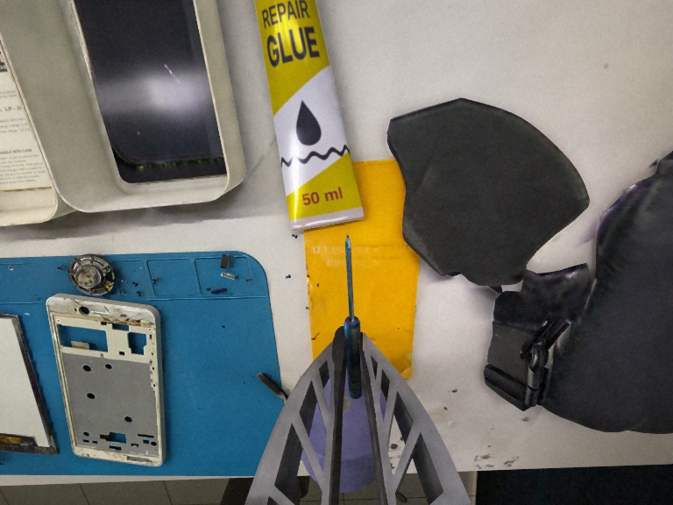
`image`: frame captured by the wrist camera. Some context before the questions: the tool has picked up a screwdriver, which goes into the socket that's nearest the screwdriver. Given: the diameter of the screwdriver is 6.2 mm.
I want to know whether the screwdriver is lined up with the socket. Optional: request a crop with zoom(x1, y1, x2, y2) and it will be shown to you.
zoom(310, 340, 410, 440)
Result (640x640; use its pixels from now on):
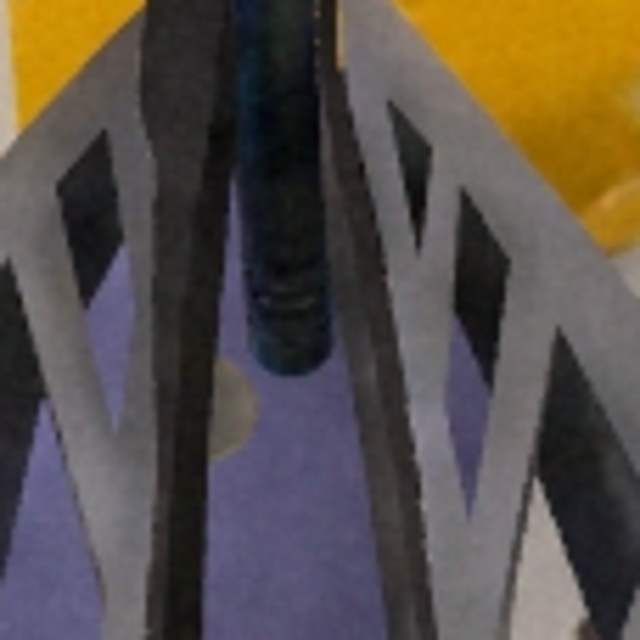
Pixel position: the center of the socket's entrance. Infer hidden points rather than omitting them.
(200, 408)
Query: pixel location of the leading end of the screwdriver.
(290, 341)
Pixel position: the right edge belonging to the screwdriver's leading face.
(335, 338)
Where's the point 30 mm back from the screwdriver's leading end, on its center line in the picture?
(275, 49)
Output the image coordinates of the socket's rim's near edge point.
(202, 457)
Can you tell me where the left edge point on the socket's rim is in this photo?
(151, 410)
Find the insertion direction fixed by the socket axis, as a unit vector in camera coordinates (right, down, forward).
[0.05, 0.82, 0.57]
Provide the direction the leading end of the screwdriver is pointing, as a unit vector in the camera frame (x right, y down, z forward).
[0.06, 0.84, 0.53]
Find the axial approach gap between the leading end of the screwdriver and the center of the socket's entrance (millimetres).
15.4 mm
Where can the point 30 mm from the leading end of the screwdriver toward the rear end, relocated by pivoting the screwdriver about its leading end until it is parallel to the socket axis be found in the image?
(283, 67)
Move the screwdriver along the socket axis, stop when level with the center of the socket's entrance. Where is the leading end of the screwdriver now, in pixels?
(293, 456)
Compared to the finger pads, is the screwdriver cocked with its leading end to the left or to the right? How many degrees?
0°
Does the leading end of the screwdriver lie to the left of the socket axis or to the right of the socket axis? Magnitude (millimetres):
right, 6.8 mm
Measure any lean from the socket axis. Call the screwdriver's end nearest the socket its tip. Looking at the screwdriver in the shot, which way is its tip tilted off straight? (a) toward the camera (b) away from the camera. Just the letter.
a
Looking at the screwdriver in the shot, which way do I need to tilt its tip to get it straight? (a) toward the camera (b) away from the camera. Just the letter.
b
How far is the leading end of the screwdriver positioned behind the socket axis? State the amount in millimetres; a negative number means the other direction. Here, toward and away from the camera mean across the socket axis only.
-4.0
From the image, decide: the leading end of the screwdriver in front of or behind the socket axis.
in front
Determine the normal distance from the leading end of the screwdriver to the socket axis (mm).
7.9 mm
